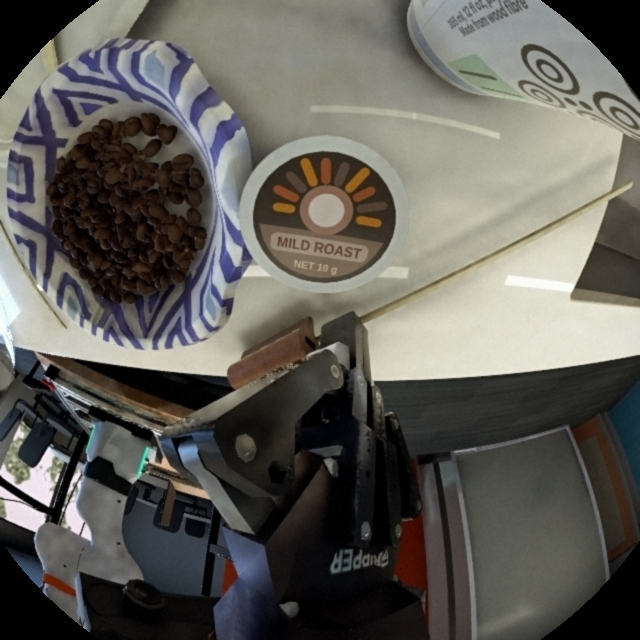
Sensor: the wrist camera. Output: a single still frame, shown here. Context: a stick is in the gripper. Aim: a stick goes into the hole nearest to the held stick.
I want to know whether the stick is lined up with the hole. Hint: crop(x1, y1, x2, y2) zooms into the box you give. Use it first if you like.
crop(260, 300, 360, 400)
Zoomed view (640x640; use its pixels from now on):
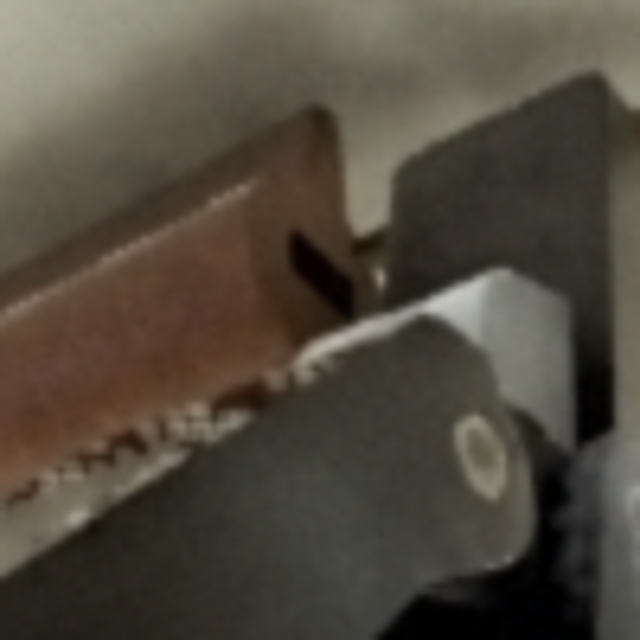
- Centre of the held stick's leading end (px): (368, 258)
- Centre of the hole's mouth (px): (322, 275)
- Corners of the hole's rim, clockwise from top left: (291, 224), (355, 284), (353, 326), (288, 266)
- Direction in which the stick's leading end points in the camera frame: [-0.81, 0.41, 0.41]
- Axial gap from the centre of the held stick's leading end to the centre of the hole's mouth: 0.2 mm
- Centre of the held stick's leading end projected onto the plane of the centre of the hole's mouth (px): (365, 259)
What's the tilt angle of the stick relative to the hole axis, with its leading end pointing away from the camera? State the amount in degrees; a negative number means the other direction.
+0.7
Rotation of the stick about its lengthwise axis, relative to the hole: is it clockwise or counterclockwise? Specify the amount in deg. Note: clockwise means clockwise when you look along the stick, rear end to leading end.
Hard to tell from this view: somewhere between 20.0 degrees clockwise and 24.0 degrees counterclockwise. I'd look again from closer, or from another side.
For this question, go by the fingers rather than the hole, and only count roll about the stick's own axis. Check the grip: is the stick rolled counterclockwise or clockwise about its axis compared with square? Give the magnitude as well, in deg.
Unclear from this view: probably between 8.0 degrees counterclockwise and 52.0 degrees counterclockwise. I'd look again from closer, or from another side.
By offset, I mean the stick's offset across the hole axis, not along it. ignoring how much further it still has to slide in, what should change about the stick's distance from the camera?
make it closer
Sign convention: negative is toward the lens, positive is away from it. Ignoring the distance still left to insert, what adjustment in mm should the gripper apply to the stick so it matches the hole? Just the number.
-8.8
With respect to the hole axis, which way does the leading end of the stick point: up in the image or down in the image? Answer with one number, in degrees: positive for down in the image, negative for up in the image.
-1.1
